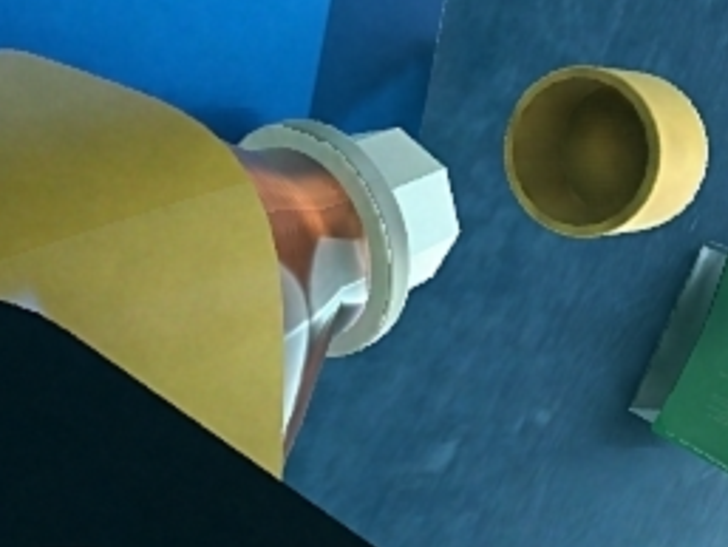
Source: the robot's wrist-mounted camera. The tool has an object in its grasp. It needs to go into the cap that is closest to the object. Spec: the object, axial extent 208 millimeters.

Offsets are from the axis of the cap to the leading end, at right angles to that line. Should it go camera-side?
Yes.
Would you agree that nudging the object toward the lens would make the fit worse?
No
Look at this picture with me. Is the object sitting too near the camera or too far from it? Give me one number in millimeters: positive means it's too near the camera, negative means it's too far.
-9.3 mm
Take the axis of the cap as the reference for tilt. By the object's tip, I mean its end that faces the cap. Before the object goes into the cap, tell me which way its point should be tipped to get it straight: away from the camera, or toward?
Toward
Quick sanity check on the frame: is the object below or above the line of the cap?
Below
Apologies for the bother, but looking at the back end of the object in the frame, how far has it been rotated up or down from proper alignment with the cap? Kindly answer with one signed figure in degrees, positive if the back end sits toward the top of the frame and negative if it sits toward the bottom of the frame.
-13°
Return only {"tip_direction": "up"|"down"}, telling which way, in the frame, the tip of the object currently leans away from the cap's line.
{"tip_direction": "up"}
